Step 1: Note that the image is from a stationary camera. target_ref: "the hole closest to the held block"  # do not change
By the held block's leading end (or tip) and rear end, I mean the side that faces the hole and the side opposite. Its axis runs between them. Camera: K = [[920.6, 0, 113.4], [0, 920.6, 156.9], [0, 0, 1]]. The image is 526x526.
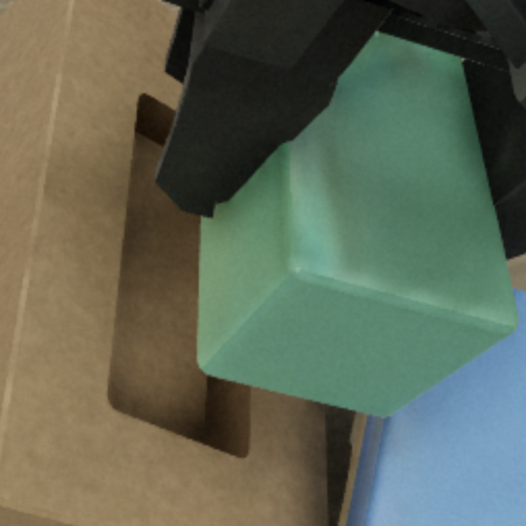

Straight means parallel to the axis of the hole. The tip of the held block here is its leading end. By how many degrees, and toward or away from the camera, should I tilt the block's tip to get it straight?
15 degrees, toward the camera.

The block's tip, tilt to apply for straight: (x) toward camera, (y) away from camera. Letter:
x

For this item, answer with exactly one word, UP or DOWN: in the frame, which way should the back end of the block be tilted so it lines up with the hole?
DOWN

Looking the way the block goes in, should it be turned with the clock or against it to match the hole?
Against it
